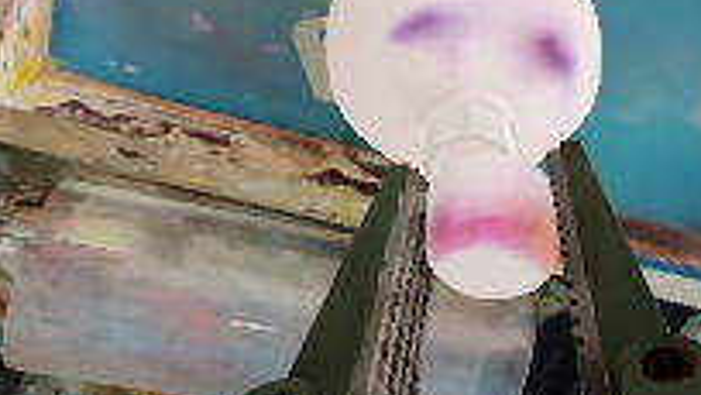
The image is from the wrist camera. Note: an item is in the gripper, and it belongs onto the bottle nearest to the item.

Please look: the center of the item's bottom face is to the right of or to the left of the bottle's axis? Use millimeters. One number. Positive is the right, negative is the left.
4

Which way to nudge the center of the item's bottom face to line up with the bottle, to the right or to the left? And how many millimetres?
Left, 4 mm

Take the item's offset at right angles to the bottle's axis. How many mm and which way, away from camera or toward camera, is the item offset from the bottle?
5 mm toward the camera.
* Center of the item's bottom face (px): (490, 199)
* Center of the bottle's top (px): (469, 171)
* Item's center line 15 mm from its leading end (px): (494, 255)
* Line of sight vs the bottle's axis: 42 degrees
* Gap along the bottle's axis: 15 mm
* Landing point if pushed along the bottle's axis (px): (487, 154)
